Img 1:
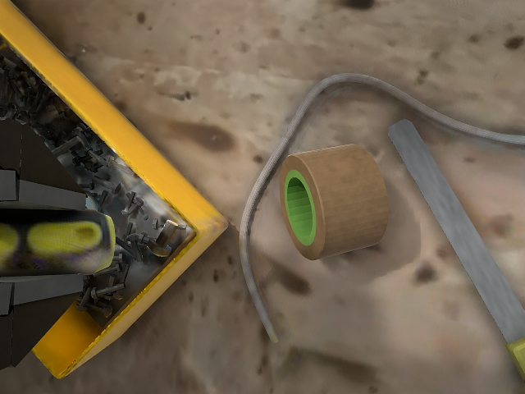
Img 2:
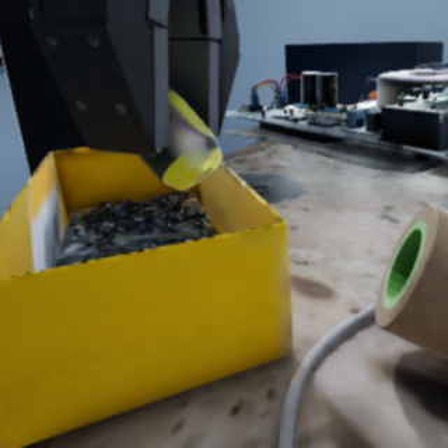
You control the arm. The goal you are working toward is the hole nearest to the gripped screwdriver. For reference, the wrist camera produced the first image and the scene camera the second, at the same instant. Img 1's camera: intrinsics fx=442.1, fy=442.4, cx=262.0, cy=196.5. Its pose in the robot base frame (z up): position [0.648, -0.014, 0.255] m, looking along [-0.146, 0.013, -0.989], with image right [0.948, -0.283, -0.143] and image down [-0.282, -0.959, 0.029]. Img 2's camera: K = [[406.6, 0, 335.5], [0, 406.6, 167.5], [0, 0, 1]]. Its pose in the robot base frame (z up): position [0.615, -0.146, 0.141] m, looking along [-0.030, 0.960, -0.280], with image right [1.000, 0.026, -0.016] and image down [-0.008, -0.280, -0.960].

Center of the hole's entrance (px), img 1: [299, 207]
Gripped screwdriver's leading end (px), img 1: [111, 241]
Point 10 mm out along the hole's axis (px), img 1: [276, 212]
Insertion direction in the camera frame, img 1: [0.94, -0.19, 0.29]
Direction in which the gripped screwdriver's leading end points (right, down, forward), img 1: [0.81, 0.05, 0.58]
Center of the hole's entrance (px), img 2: [403, 263]
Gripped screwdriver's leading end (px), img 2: [203, 175]
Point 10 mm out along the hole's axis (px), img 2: [377, 251]
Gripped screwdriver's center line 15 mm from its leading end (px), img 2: [175, 143]
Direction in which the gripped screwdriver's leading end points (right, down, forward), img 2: [0.67, 0.73, -0.08]
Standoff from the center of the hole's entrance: 75.5 mm
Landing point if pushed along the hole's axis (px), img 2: [399, 267]
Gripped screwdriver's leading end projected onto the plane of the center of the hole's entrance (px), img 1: [295, 203]

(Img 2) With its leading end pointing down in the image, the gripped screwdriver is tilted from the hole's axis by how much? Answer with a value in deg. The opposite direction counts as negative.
22.7

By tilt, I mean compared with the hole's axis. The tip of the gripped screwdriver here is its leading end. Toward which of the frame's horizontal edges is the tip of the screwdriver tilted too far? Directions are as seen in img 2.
Toward the bottom edge

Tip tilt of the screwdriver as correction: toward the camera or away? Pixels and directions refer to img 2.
As correction, the tip should be tilted 2.3° away from the camera.

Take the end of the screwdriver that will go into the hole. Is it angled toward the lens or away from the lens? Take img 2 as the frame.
Toward the lens

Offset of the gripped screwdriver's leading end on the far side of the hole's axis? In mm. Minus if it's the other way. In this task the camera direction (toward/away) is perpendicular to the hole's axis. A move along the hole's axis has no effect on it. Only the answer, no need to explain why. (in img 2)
3.3

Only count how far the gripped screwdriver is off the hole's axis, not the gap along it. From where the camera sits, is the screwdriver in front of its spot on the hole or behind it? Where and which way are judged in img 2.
behind
